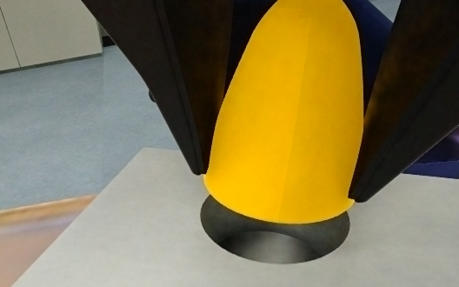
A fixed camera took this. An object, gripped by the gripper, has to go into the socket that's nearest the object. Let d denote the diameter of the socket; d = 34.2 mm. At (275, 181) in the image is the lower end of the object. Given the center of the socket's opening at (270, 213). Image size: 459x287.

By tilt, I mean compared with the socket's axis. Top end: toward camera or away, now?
away

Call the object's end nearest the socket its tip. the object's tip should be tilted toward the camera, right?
no

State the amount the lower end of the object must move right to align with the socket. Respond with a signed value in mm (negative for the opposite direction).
-0.4

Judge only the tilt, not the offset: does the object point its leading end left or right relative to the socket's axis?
left
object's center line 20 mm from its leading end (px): (291, 94)
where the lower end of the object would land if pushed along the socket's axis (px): (272, 212)
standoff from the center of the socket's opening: 9.2 mm
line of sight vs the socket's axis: 52°
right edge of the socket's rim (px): (349, 220)

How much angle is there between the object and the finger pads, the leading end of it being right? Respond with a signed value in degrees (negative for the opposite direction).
1
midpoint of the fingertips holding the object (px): (271, 162)
